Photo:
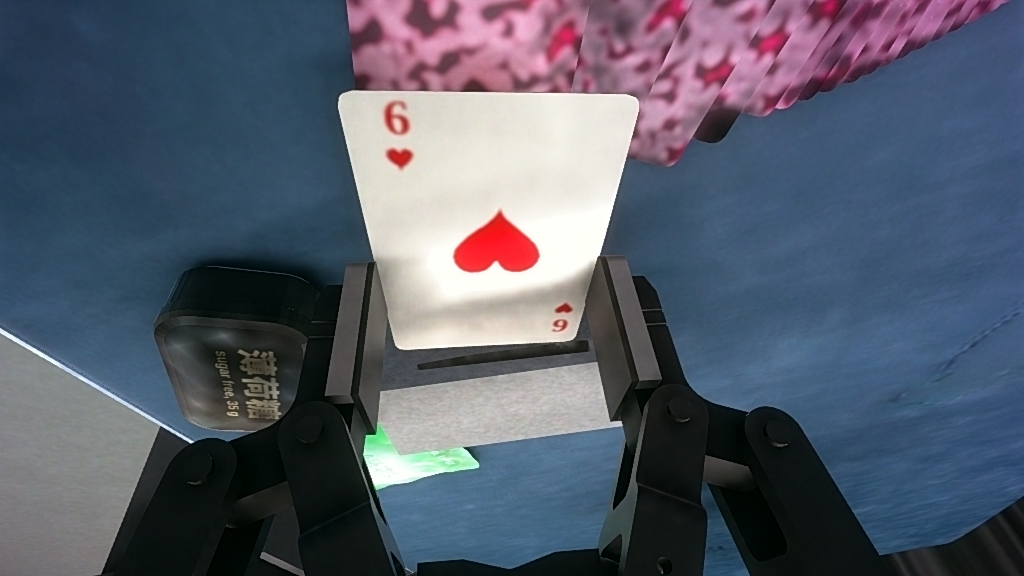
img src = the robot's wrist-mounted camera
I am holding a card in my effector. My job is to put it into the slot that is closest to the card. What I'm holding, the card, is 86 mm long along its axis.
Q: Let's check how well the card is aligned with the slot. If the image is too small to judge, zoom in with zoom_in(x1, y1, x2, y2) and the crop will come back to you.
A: zoom_in(280, 70, 730, 520)
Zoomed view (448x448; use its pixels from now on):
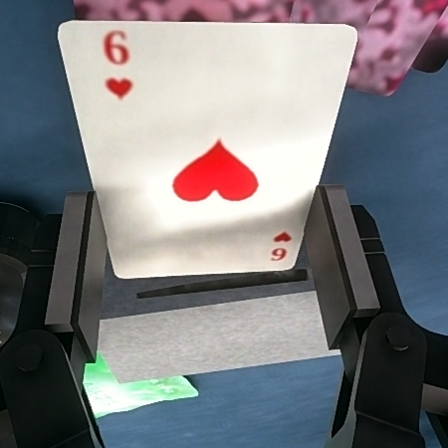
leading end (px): x=206, y=274
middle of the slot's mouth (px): x=221, y=283
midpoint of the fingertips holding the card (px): x=207, y=216
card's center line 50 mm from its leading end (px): x=208, y=162
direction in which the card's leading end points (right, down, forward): [-0.05, 0.63, 0.78]
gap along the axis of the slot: 15.9 mm
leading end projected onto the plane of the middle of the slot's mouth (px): x=212, y=301
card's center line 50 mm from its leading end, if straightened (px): x=176, y=155
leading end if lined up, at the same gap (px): x=215, y=256

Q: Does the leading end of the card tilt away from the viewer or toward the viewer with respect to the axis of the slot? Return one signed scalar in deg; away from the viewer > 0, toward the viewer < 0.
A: 5.2

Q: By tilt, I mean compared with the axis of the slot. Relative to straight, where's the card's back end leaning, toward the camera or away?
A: It's leaning toward the camera.

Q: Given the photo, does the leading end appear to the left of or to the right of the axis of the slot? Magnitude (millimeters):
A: left, 4.3 mm

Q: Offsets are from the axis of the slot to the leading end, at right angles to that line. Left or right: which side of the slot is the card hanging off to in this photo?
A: left

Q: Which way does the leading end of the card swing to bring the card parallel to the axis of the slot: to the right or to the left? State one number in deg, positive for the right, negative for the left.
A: 8.2

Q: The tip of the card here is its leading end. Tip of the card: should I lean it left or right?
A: Right.

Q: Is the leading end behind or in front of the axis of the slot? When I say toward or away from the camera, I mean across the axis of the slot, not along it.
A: in front

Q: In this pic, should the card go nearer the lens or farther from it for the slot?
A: Farther
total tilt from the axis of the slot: 9.7 degrees
